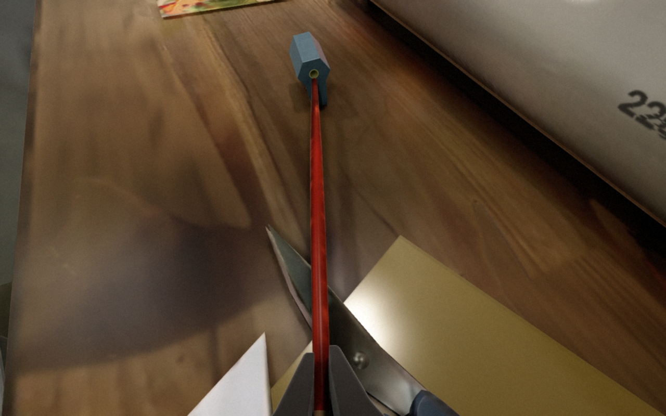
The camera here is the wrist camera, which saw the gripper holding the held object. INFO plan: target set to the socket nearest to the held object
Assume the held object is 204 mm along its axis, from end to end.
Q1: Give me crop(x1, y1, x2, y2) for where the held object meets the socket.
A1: crop(250, 40, 350, 140)
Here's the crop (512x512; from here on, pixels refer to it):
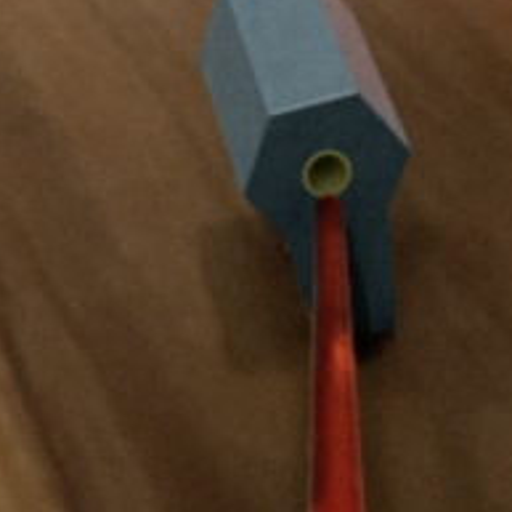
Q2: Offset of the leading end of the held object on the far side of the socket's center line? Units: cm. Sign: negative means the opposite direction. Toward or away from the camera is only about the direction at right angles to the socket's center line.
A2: 0.24
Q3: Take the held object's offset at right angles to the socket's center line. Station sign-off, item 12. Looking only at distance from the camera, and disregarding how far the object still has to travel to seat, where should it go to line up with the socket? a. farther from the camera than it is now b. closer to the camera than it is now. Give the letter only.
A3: b
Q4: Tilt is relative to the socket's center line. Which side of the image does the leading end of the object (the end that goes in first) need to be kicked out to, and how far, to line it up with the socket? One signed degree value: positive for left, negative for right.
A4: 11.4°
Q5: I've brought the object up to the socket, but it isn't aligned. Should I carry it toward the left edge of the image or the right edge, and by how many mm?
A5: The right edge, 1.1 mm
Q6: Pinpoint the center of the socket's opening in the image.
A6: (327, 174)
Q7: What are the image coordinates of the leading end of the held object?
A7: (328, 203)
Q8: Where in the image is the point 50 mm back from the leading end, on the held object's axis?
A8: (331, 480)
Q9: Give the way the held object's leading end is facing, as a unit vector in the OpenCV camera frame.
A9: [-0.04, -0.82, 0.58]
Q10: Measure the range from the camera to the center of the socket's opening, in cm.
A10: 22.1 cm
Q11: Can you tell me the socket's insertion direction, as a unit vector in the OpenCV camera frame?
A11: [-0.24, -0.79, 0.56]
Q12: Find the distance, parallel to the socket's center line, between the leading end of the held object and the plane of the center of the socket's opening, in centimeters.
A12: 0.21 cm
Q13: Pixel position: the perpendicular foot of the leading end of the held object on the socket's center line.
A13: (330, 183)
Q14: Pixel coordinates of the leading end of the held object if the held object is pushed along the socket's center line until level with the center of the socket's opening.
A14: (325, 194)
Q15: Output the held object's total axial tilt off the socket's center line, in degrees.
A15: 11.8°
